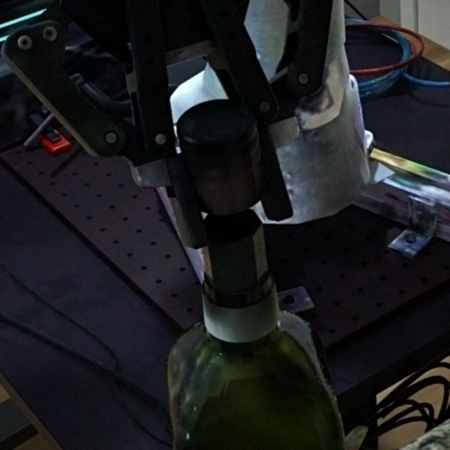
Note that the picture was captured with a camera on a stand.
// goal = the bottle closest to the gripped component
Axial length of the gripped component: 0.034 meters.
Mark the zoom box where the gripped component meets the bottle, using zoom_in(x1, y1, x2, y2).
zoom_in(150, 100, 350, 300)
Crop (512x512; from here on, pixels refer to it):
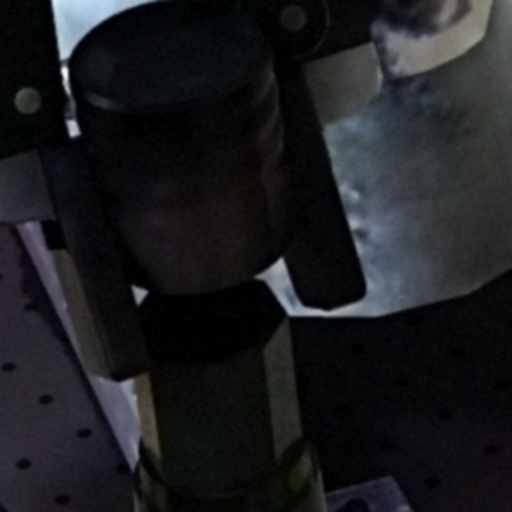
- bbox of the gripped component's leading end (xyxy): [100, 175, 296, 294]
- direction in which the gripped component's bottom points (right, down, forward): [0.14, 0.78, 0.61]
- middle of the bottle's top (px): [206, 318]
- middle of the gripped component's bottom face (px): [198, 233]
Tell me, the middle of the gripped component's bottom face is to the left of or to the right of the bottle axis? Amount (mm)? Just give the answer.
right, 0.5 mm
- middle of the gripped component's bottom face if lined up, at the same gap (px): [196, 247]
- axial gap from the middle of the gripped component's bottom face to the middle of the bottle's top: 14.0 mm
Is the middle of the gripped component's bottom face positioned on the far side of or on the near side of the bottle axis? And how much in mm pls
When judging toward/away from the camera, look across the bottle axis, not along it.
far side, 3.5 mm
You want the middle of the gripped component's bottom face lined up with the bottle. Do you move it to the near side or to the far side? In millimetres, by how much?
near side, 3.5 mm
